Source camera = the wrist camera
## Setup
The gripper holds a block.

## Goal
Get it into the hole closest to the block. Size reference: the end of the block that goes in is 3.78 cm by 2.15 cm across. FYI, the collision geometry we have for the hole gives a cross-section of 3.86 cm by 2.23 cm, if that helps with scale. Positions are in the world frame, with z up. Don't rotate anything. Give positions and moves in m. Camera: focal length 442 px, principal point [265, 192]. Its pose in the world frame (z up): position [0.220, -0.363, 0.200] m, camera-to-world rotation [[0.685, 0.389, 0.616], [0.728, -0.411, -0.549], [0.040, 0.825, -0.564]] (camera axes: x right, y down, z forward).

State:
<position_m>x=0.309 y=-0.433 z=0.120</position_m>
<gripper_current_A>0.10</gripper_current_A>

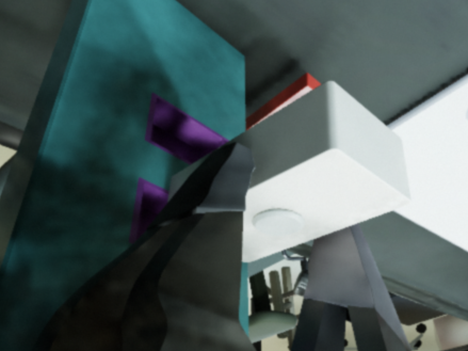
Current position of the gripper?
x=0.309 y=-0.433 z=0.120
